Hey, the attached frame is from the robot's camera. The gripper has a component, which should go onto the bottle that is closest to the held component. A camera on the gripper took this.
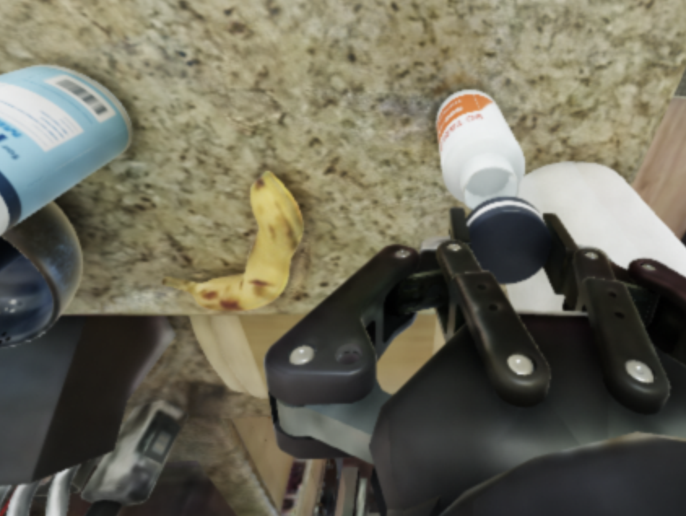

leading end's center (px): [503, 233]
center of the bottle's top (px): [490, 191]
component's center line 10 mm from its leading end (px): [506, 244]
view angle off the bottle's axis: 35 deg
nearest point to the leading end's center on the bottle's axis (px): [503, 229]
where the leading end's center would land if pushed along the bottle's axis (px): [490, 195]
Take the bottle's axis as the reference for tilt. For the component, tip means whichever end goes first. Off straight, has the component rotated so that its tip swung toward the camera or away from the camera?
Away from the camera
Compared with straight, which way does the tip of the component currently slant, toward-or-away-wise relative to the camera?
Away from the camera
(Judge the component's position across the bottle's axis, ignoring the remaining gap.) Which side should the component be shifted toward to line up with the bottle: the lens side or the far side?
the lens side
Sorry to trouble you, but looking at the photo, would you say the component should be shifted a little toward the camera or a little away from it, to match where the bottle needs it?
toward
